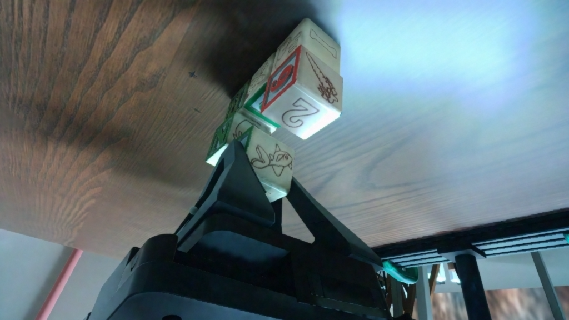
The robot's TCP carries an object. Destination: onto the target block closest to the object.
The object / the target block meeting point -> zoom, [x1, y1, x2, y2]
[200, 60, 340, 200]
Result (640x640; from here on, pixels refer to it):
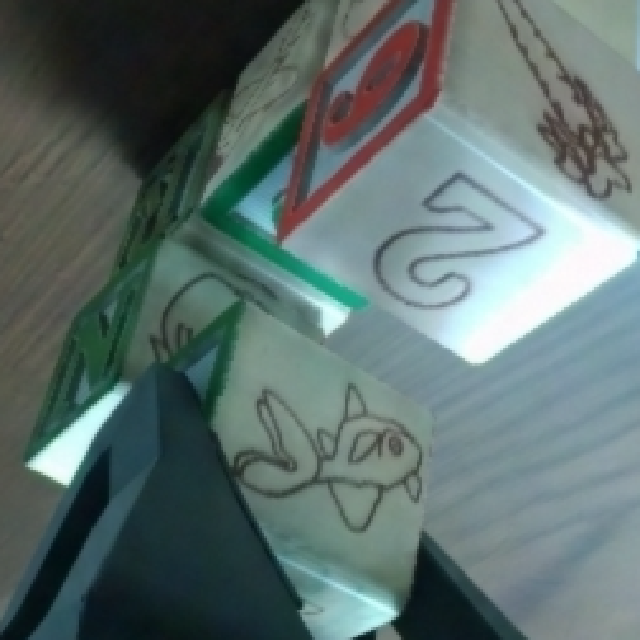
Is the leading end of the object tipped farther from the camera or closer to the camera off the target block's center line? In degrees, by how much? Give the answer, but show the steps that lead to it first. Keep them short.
Leading end at x=278, y=400
10 mm back along its center line: x=264, y=463
If it were straight, that would be at x=264, y=463
The difference has a component of 0.1 px farther from the camera
At about 4.31 px/mm, that's 0.1 / 4.31 = 0.0 mm
Its rear end leans asin(0.0 / 10) = 0° that way
Answer: 0°
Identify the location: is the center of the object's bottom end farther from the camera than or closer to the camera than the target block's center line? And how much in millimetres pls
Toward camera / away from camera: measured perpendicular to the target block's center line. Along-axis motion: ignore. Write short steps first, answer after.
Leading end at x=278, y=400, target block at x=335, y=216
Gap along the axis ≈ 31.0 mm
Pushed straight on, it lands at x=317, y=231
Its miss has a component of 18.7 px farther from the camera
Scale that way ≈ 4.91 px/mm
Offset = 18.7 / 4.91 = 3.8 mm
Answer: Farther, 3.8 mm
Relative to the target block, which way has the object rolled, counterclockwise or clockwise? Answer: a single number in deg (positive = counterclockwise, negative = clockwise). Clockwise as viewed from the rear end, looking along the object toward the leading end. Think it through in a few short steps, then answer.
Across its leading end, its midline runs from x=181, y=345 to x=369, y=451
Matched to the target block, that would run from x=180, y=346 to x=369, y=451
So it's rolled about 1° clockwise
Answer: -1
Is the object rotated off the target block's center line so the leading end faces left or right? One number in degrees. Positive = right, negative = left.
0
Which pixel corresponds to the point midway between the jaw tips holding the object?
x=249, y=472
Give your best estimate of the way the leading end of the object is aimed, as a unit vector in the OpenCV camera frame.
[0.14, -0.82, 0.56]
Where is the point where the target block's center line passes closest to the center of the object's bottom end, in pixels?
x=298, y=387
